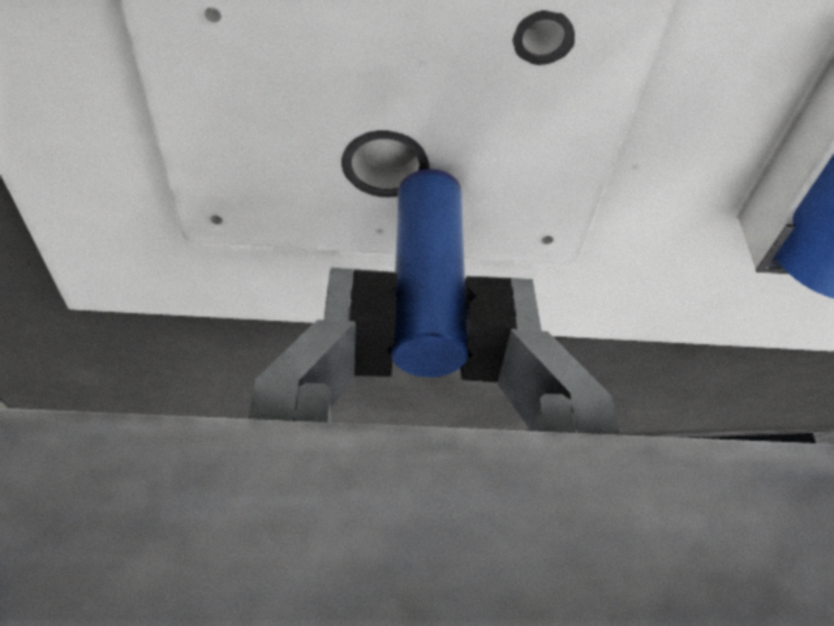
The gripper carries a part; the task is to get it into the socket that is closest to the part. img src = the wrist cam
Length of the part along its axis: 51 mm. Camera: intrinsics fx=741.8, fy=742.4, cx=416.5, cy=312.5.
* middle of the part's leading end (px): (429, 191)
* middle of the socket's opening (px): (385, 165)
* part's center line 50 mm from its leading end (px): (429, 355)
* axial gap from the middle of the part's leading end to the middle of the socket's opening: 3.0 mm
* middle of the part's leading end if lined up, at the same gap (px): (384, 173)
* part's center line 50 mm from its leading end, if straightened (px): (428, 358)
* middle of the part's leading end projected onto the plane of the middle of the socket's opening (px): (430, 183)
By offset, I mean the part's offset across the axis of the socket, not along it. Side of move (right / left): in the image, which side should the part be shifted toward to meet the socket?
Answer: Left
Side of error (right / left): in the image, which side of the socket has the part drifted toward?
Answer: Right
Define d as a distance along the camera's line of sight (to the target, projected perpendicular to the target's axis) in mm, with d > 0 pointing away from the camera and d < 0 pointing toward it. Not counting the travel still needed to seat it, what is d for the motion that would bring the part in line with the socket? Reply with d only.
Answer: -5.5
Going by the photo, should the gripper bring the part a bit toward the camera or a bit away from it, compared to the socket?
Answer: A bit toward the camera, 5.5 mm.
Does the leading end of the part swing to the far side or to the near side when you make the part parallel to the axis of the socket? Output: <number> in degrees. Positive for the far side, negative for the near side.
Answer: -1
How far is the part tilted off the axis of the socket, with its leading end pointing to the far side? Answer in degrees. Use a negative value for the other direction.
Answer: 1
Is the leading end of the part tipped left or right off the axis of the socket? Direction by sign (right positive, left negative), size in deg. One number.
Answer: 0
